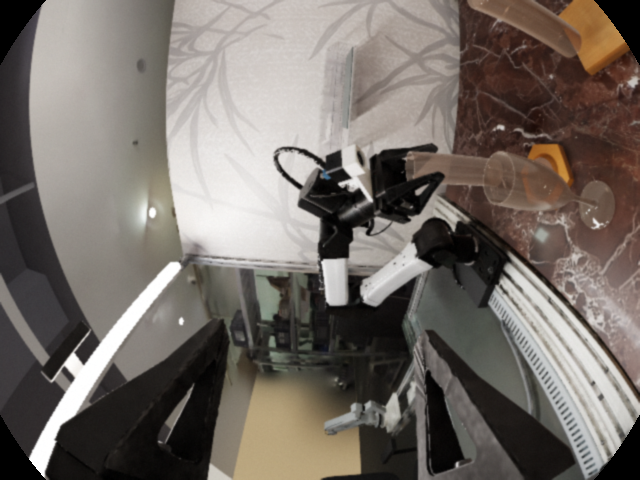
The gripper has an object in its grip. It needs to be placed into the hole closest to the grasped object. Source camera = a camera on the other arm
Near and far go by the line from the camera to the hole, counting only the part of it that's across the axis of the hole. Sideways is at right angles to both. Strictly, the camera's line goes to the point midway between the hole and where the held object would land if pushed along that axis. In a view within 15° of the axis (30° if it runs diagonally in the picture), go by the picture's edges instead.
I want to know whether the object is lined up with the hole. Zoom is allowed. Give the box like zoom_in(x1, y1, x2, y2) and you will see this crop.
zoom_in(370, 80, 590, 300)
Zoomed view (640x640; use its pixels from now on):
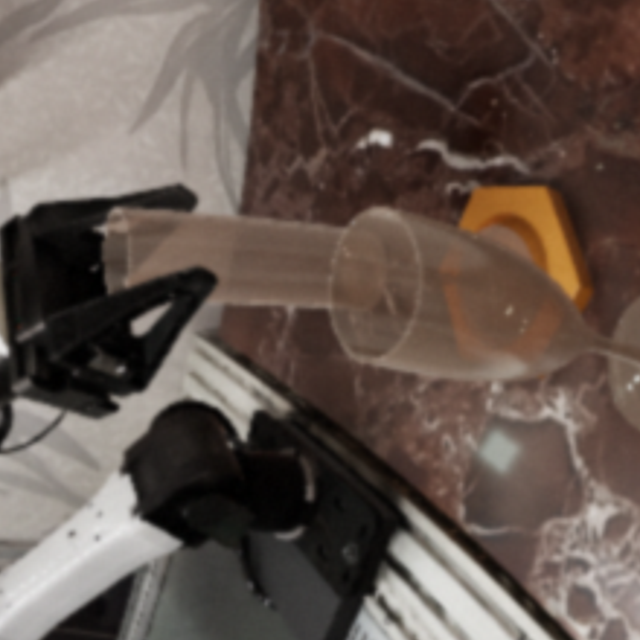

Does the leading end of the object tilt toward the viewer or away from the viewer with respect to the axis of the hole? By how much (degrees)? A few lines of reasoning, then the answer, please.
If it were straight, the object would be seen about 42° from end-on
It's seen about 44° from end-on
Its back end leans 44 - 42 = 2° away from the viewer, so its leading end points toward the viewer
Final answer: 2° toward

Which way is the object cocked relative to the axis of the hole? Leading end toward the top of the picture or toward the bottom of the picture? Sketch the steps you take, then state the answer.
Leading end at (496, 286)
50 mm back along its center line: (438, 278)
If it were straight, that would be at (441, 271)
The difference has a component of 8.2 px toward the bottom of the picture
At about 1.81 px/mm, that's 8.2 / 1.81 = 4.5 mm
Its back end leans asin(4.5 / 50) = 5° that way, so its leading end points toward the top of the picture
Final answer: up
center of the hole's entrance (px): (503, 275)
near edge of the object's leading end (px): (537, 299)
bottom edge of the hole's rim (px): (491, 337)
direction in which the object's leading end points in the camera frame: [1.00, -0.02, -0.08]

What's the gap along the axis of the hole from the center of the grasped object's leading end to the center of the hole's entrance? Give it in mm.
Unclear from this far: roughly 0 to 19 mm. A closer look would settle it.
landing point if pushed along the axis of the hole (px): (502, 288)
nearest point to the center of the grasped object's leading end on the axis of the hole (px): (497, 274)
